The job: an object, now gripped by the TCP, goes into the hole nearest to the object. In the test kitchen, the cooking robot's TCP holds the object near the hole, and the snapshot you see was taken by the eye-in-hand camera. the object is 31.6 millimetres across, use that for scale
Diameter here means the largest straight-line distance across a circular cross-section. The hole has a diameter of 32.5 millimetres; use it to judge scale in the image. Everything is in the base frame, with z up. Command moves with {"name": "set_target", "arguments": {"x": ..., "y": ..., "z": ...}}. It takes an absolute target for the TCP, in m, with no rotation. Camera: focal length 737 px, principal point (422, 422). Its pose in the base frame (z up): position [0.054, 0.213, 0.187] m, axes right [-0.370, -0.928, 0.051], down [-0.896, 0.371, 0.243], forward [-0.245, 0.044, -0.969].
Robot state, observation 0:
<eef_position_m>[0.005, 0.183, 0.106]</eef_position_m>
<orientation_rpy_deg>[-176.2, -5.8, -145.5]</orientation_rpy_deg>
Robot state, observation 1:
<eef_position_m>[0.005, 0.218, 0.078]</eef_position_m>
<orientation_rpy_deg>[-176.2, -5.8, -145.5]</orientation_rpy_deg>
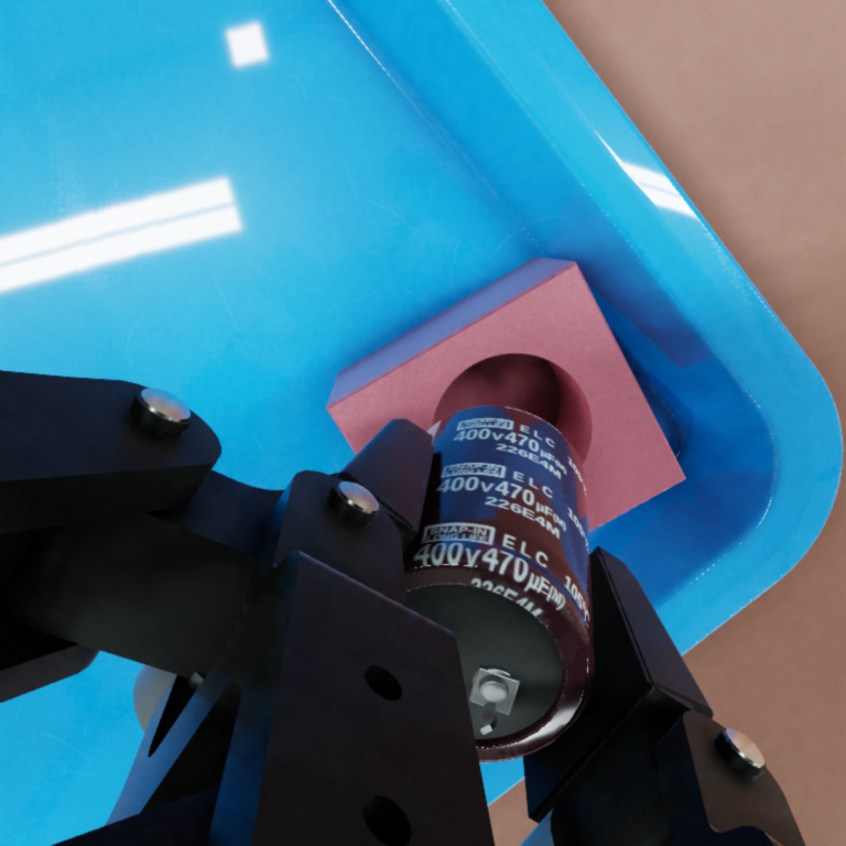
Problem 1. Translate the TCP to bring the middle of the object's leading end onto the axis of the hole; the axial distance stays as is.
{"name": "set_target", "arguments": {"x": 0.007, "y": 0.211, "z": 0.078}}
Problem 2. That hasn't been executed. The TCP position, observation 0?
[0.005, 0.183, 0.106]
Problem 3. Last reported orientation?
[-176.2, -5.8, -145.5]
